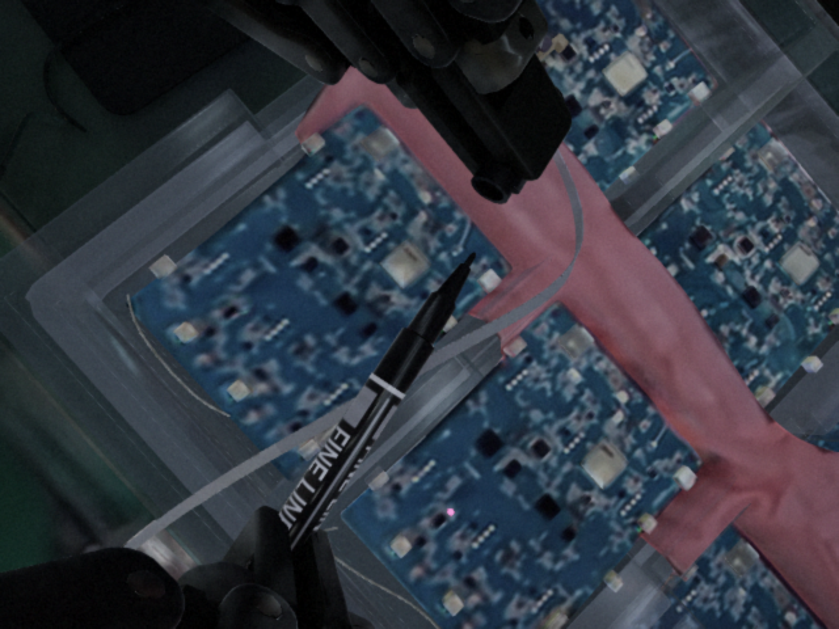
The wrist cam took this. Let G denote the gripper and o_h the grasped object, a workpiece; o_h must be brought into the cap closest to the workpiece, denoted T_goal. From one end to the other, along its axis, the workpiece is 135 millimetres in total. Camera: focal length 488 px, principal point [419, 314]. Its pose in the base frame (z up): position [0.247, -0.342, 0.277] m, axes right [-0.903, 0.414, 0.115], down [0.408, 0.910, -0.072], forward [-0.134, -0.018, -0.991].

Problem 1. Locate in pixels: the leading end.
[474, 252]
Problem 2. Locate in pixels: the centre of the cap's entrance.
[489, 190]
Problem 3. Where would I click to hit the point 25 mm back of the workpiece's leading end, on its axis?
[421, 333]
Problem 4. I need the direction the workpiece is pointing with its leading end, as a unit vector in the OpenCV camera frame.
[0.55, -0.82, 0.14]
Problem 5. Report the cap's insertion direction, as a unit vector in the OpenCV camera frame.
[0.54, -0.83, 0.16]
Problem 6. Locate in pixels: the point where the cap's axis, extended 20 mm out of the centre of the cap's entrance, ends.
[448, 252]
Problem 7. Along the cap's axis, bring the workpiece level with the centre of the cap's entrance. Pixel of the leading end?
[505, 204]
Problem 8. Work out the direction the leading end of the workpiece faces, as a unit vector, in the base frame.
[-0.85, -0.53, -0.02]
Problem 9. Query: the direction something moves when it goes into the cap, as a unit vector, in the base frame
[-0.84, -0.53, -0.03]
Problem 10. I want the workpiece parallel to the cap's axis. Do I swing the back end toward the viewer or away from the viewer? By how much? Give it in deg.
1° toward
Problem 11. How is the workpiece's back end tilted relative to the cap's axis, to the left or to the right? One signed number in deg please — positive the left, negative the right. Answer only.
1
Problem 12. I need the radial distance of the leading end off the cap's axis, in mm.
6
